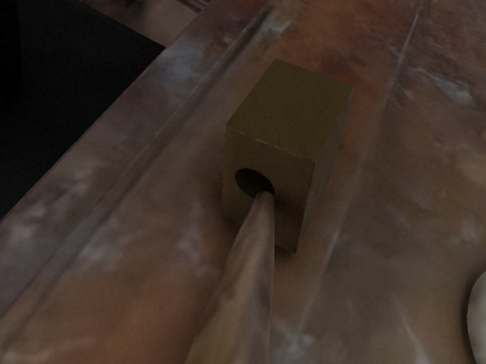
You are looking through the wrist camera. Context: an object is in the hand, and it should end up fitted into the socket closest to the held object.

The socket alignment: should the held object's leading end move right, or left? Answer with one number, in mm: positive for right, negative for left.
-7.0
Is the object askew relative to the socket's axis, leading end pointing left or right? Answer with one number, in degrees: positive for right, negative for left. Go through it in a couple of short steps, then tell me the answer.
Leading end at x=266, y=195
50 mm back along its center line: x=243, y=289
If it were straight, that would be at x=212, y=289
The difference has a component of 27.1 px right
At about 2.62 px/mm, that's 27.1 / 2.62 = 10.3 mm
Its rear end leans asin(10.3 / 50) = 12° that way, so its leading end points left
So: -12
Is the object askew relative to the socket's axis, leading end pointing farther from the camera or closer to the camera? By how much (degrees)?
Farther, 12°
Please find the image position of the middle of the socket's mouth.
x=254, y=184
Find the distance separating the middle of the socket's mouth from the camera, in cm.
24.2 cm
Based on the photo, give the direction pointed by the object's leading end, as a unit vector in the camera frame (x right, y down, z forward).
[0.18, -0.50, 0.85]
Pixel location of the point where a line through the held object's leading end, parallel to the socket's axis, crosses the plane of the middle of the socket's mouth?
x=266, y=194
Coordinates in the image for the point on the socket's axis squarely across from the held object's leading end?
x=254, y=185
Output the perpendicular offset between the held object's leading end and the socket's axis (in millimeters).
7.2 mm
